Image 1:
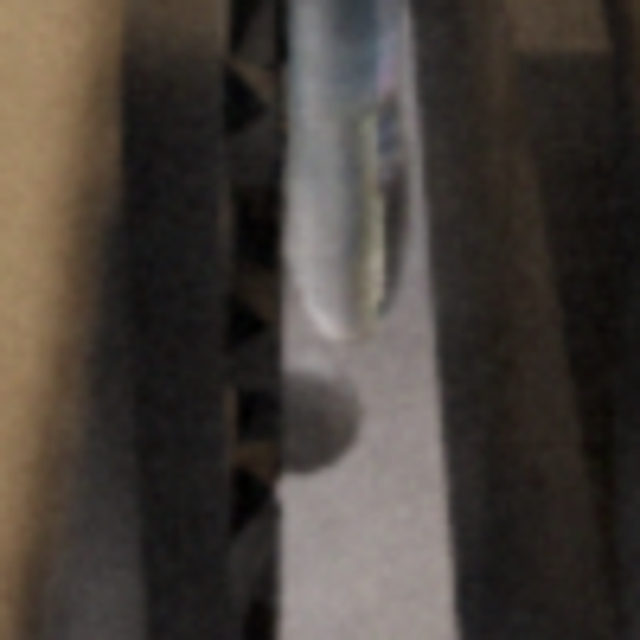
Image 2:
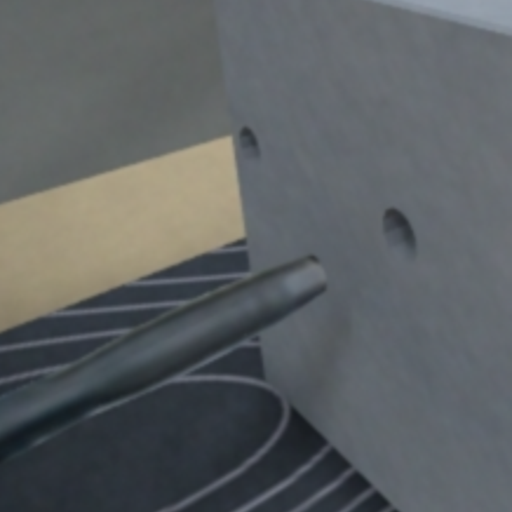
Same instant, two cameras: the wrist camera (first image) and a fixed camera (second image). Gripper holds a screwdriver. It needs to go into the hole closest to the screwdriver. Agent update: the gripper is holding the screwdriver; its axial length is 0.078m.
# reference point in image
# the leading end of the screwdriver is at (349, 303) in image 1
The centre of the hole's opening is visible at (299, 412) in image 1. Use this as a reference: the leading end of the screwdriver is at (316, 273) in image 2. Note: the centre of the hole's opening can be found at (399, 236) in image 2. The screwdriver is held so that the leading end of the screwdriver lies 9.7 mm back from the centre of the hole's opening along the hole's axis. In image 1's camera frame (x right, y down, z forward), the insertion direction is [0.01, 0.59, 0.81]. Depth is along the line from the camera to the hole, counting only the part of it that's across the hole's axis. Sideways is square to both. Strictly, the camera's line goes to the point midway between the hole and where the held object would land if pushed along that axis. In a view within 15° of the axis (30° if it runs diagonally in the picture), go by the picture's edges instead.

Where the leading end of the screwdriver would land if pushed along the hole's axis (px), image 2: (384, 241)

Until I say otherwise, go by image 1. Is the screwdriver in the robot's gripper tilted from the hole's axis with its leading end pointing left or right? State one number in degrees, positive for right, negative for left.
0

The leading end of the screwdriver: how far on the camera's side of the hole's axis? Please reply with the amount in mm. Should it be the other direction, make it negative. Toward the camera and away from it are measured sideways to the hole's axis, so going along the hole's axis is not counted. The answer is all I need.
-3.0

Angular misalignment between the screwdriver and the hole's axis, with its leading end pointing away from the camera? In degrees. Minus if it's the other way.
-1

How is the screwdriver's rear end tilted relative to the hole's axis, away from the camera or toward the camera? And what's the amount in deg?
Away, 1 deg

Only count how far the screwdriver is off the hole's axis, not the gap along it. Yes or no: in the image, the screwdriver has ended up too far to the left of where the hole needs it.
No
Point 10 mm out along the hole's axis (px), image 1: (295, 352)
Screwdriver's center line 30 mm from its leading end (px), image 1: (349, 47)
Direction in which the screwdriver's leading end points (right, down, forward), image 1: [0.00, 0.61, 0.79]
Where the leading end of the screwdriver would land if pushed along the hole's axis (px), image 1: (350, 362)
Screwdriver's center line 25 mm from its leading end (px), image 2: (89, 384)
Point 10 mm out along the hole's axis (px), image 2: (328, 270)

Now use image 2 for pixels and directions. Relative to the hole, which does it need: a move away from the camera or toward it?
toward

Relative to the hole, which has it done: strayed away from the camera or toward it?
away
